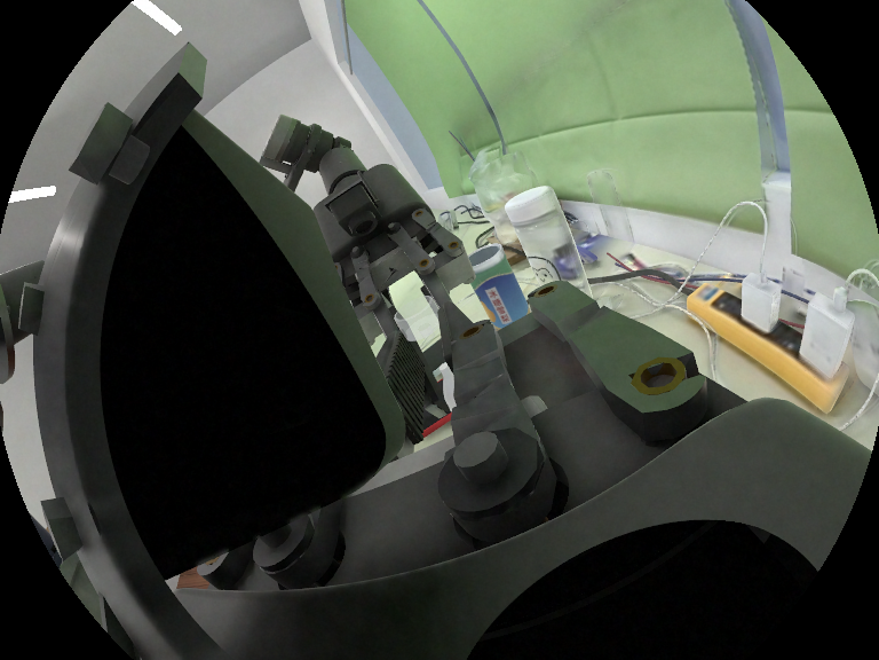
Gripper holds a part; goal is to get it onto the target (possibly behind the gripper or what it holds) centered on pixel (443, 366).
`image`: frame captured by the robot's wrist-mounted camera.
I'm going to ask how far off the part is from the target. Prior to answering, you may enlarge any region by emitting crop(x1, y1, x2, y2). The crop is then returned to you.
crop(370, 280, 490, 400)
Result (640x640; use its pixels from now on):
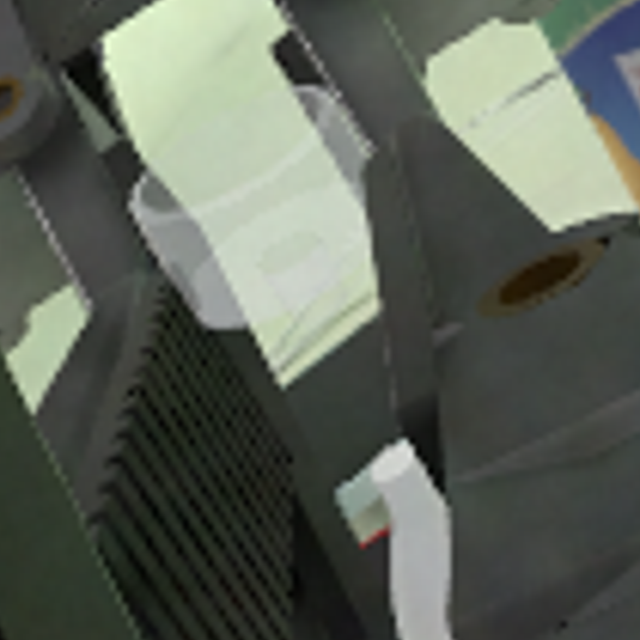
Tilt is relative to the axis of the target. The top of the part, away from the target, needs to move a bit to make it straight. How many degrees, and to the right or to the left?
3° to the left
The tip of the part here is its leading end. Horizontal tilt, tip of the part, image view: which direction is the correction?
Right
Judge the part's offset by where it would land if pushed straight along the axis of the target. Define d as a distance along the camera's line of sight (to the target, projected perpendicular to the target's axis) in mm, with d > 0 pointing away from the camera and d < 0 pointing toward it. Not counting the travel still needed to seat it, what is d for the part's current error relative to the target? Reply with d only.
6
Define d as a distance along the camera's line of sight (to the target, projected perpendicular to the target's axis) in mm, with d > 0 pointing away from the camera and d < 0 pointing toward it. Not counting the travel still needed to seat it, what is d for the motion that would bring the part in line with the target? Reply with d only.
-6
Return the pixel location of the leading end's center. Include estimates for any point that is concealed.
(321, 306)
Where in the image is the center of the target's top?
(392, 462)
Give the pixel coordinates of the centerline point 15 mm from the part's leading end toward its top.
(240, 168)
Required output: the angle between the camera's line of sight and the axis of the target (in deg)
58°
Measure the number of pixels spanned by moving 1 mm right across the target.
11.4
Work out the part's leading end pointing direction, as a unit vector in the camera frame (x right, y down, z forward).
[0.43, 0.78, 0.46]
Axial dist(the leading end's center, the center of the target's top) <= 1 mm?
No
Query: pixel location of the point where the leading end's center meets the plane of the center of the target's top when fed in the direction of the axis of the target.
(395, 416)
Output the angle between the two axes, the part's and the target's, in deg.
4°
